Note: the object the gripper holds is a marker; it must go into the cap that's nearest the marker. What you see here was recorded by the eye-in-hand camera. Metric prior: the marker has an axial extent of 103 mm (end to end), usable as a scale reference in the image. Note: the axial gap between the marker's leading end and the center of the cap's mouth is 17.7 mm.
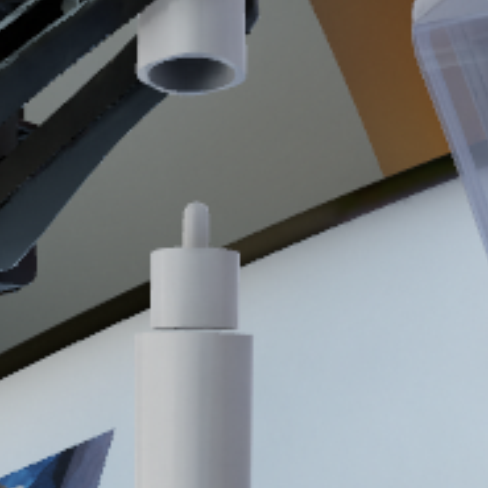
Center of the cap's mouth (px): (191,75)
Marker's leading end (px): (196,202)
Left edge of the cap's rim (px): (147,76)
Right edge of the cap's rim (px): (235,75)
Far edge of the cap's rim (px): (191,91)
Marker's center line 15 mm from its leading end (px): (194,328)
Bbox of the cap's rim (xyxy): [147, 57, 235, 91]
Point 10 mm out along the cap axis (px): (191,147)
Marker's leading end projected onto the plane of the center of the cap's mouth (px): (196,67)
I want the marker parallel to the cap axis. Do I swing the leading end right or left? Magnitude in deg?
1° left
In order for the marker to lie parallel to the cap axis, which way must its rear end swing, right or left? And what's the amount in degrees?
1° right
